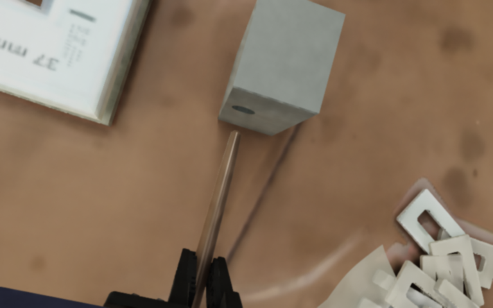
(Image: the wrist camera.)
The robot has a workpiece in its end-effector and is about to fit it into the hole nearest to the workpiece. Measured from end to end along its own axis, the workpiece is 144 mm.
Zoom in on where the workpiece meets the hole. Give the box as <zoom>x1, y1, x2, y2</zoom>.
<zoom>160, 70, 280, 190</zoom>
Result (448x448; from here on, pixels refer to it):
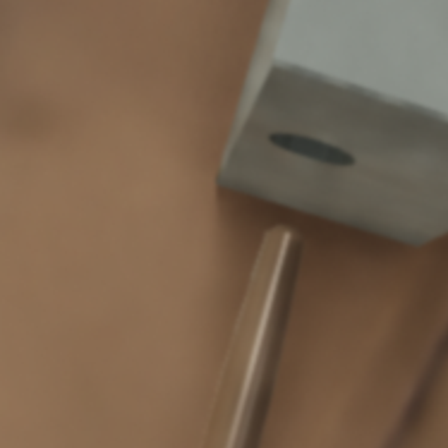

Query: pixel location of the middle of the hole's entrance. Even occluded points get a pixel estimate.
(313, 149)

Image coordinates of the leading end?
(288, 227)

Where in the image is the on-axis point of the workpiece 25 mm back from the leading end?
(241, 404)

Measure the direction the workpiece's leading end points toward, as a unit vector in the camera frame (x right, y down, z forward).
[0.25, -0.96, 0.09]

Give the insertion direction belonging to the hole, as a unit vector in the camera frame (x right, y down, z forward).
[0.27, -0.96, 0.10]

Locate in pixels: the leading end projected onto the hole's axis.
(289, 232)

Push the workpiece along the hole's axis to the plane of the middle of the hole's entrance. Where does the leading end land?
(313, 142)
